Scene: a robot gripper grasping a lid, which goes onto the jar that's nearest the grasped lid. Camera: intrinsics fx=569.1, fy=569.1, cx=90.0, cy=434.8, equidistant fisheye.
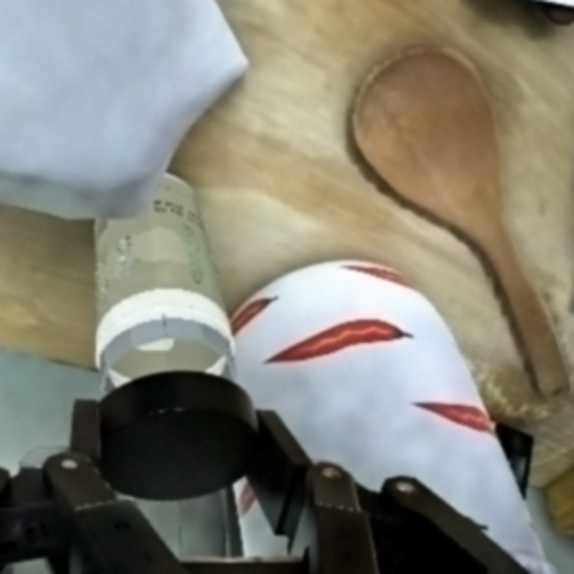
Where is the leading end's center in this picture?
[172, 424]

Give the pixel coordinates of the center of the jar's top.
[168, 383]

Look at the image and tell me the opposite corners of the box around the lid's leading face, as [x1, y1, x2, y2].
[89, 370, 254, 468]

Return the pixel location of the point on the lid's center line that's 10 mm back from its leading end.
[175, 452]

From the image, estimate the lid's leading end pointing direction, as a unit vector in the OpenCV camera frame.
[-0.01, -0.82, 0.57]

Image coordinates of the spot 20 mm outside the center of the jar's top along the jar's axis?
[174, 434]

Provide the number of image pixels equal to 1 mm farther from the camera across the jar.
2.0

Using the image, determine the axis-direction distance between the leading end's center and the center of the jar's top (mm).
17.7 mm

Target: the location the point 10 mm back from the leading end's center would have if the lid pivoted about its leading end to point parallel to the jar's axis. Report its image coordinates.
[175, 452]

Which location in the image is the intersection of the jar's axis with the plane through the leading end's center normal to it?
[173, 428]

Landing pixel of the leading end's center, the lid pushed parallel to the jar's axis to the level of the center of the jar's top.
[167, 380]

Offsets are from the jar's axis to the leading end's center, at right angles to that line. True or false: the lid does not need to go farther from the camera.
False

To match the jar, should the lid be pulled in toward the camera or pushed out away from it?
Pushed out

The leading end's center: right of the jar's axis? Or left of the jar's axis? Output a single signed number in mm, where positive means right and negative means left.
-0.2

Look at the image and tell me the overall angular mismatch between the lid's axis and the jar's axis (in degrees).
1 degree
